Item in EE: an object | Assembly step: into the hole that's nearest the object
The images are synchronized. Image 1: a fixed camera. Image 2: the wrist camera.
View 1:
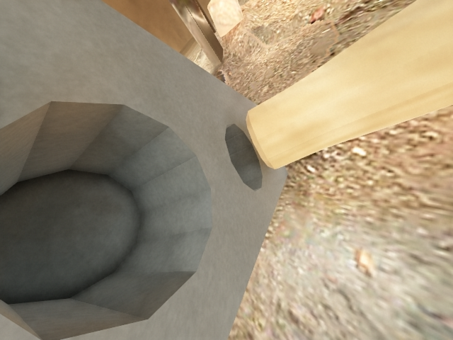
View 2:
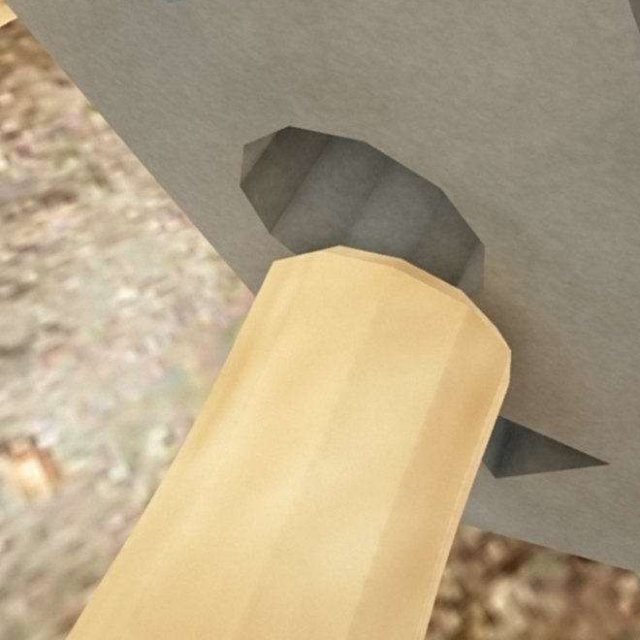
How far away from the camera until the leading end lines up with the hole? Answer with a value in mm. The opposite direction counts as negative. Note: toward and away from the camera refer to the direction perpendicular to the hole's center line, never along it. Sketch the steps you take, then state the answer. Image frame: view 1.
View 1: leading end at (259, 142), hole at (246, 156)
View 2: leading end at (394, 310), hole at (358, 226)
Let g be the gap along the axis, d the offset away from view 1's camera, and s the offset downward in view 1
s ≈ -3.6 mm
In view 1 it looks 8.8 mm out along the axis: 0.94 g + 0.34 d + 0.01 s = 8.8
In view 2 it looks 9.2 mm across the axis (right is positive): 0.75 d - 0.66 s = 9.2
Solving: g = 6.1 mm, d = 9.1 mm
So: -9.1
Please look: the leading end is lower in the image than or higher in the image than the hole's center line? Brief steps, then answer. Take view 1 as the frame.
Leading end at (259, 142), hole at (246, 156)
Gap along the axis ≈ 6.1 mm
Pushed straight in, it lands at (248, 147)
Its miss has a component of 7.1 px up in the image
Scale that way ≈ 1.96 px/mm
Offset = 7.1 / 1.96 = 3.6 mm
So: Higher
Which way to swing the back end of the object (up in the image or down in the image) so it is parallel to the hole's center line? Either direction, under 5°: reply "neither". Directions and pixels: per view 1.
neither
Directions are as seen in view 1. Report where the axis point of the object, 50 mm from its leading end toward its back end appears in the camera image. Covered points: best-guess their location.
(381, 81)
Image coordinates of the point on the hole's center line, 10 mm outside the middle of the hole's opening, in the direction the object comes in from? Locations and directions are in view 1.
(265, 147)
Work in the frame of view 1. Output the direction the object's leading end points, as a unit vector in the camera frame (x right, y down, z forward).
[-0.82, 0.38, 0.42]
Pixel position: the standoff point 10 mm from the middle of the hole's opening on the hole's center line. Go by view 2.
(322, 289)
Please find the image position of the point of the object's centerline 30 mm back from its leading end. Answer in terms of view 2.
(295, 546)
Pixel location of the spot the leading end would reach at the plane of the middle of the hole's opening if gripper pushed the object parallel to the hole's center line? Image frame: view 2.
(413, 272)
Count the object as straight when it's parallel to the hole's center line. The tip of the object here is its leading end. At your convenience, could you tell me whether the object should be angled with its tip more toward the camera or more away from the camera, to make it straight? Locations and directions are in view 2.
Away
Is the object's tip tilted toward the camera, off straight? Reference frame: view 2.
Yes.
